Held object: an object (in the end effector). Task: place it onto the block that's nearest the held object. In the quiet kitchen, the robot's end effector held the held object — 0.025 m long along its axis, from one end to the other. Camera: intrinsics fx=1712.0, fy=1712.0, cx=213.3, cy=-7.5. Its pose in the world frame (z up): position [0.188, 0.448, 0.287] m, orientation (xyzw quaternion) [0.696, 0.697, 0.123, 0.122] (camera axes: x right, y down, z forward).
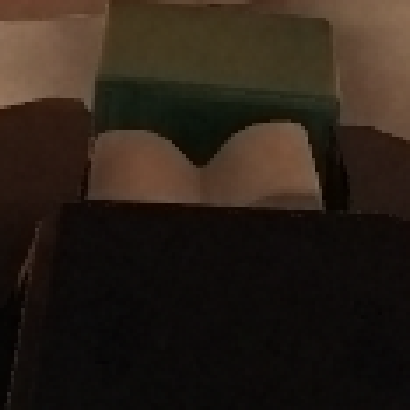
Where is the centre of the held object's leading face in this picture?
(203, 225)
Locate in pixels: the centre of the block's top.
(204, 200)
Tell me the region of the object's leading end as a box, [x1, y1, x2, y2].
[92, 118, 310, 328]
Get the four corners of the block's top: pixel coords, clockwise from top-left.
(95, 76), (341, 102), (308, 318), (73, 295)
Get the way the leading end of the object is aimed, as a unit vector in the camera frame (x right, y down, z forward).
[-0.02, -0.21, 0.98]
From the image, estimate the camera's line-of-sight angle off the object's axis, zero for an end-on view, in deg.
20 degrees
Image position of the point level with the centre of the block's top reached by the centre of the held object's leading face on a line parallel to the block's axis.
(203, 198)
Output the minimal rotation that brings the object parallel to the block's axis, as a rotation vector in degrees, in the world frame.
[1, 8, 0]
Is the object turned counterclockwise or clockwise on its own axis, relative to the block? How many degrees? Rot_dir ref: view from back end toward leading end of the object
Counterclockwise, 8 degrees
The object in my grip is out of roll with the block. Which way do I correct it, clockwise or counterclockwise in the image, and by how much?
Clockwise, by 8°.
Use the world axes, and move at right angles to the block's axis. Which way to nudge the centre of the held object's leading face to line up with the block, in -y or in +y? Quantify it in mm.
0 mm
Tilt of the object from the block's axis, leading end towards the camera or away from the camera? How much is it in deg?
Away, 8 degrees
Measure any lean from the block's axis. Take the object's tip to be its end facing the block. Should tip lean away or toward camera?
toward
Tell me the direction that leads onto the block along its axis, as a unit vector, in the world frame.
[0.00, 0.00, -1.00]
